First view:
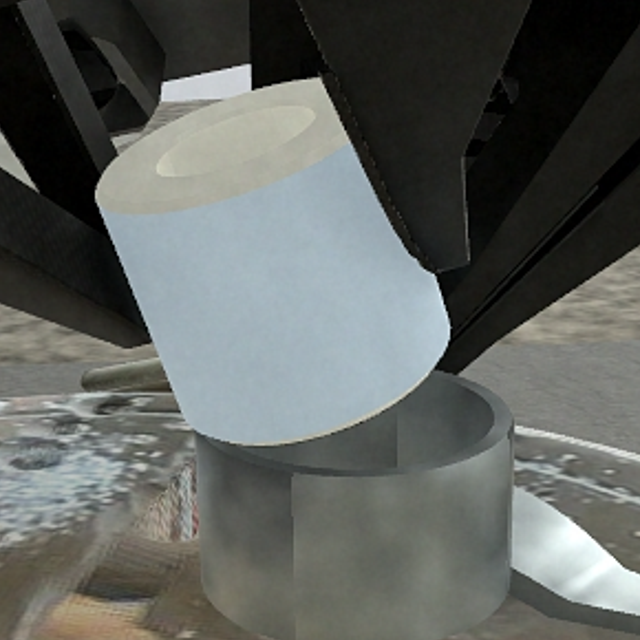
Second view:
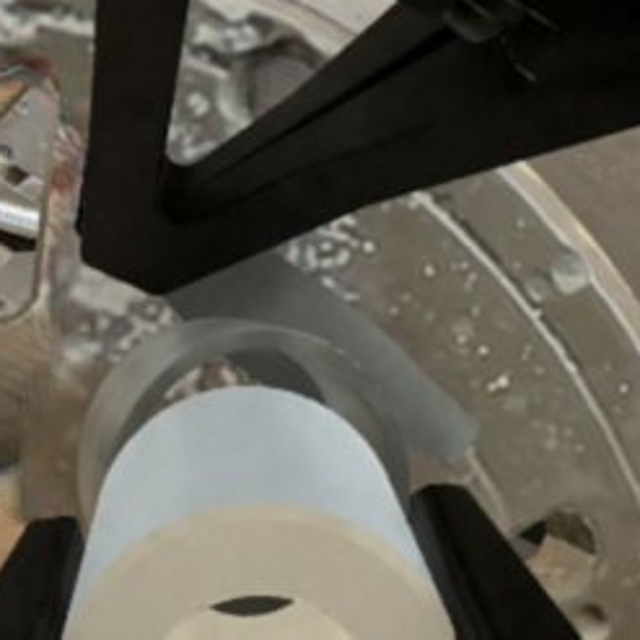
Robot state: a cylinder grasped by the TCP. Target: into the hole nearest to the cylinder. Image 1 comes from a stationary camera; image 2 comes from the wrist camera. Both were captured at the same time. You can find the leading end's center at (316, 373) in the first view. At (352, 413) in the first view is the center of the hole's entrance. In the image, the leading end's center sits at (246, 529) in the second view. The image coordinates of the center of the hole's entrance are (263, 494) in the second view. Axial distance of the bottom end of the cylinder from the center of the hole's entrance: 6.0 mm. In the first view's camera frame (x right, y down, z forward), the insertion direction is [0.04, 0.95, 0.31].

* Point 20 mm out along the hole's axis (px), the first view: (351, 259)
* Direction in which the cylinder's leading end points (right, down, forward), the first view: [0.33, 0.86, 0.40]
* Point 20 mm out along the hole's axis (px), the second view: (324, 540)
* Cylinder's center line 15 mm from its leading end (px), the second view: (251, 600)
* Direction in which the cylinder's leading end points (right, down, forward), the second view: [0.00, -0.05, 1.00]
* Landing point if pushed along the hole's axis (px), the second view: (231, 516)
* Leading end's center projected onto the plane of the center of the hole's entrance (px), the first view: (317, 418)
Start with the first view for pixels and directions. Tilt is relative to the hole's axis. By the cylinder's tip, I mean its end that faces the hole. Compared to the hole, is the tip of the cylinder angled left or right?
Right.
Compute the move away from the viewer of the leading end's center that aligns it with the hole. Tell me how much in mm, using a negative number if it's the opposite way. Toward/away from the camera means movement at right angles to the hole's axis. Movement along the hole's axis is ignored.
1.6
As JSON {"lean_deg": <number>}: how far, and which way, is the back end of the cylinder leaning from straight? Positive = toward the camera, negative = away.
{"lean_deg": 8}
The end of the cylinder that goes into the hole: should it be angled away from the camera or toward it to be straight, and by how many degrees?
Toward the camera, 8°
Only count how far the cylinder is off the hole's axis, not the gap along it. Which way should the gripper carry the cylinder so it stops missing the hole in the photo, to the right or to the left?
It should carry it to the right.
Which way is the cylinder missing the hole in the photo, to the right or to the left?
It's missing it to the left.
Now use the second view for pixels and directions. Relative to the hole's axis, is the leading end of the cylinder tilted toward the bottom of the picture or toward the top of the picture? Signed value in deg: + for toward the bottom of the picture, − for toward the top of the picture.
-11
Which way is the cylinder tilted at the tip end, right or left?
Right
